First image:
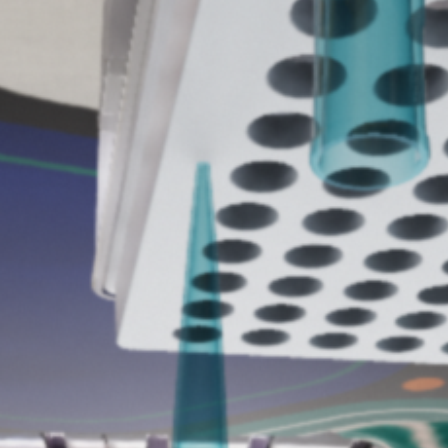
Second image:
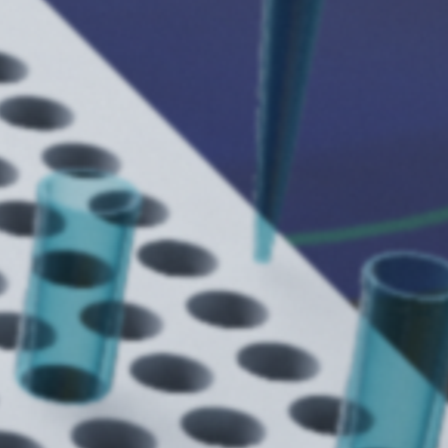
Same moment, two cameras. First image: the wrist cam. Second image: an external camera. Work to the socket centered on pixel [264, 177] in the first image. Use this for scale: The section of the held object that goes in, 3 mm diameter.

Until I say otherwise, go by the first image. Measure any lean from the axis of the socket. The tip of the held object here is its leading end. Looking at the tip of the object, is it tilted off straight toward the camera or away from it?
Toward
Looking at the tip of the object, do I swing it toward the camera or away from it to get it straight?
Away
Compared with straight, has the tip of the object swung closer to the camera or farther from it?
closer
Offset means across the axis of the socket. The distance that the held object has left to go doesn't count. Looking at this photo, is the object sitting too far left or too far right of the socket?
It's sitting too far left.
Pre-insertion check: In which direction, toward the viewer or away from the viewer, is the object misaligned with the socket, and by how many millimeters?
Toward the viewer, 3.7 mm
